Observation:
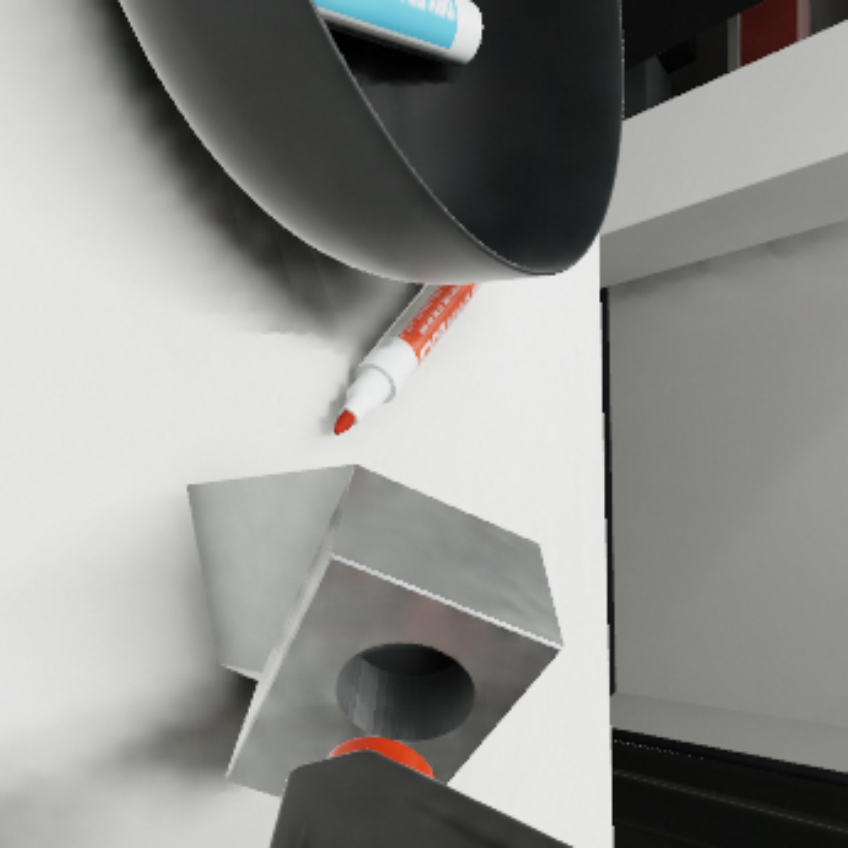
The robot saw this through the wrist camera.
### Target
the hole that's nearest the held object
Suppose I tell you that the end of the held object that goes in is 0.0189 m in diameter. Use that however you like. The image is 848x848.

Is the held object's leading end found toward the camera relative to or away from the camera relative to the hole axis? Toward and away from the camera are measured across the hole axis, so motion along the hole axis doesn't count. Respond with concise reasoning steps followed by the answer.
Leading end at [380, 775], hole at [404, 695]
Gap along the axis ≈ 17.8 mm
Pushed straight in, it lands at [388, 689]
Its miss has a component of 4.9 px toward the camera
Scale that way ≈ 3.94 px/mm
Offset = 4.9 / 3.94 = 1.2 mm
Answer: toward
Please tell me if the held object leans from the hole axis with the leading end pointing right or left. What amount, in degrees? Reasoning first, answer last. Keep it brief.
Leading end at [380, 775]
10 mm back along its center line: [366, 833]
If it were straight, that would be at [373, 837]
The difference has a component of 7.4 px left
At about 7.23 px/mm, that's 7.4 / 7.23 = 1.0 mm
Its back end leans asin(1.0 / 10) = 6° that way, so its leading end points right
Answer: 6° right
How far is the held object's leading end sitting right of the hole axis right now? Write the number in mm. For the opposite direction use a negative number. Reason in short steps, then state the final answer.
Leading end at [380, 775], hole at [404, 695]
Gap along the axis ≈ 17.8 mm
Pushed straight in, it lands at [388, 689]
Its miss has a component of 16.3 px left
Scale that way ≈ 5.64 px/mm
Offset = 16.3 / 5.64 = 2.9 mm
Answer: -2.9
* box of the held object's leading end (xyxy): [326, 735, 435, 812]
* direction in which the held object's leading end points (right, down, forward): [0.17, -0.51, 0.84]
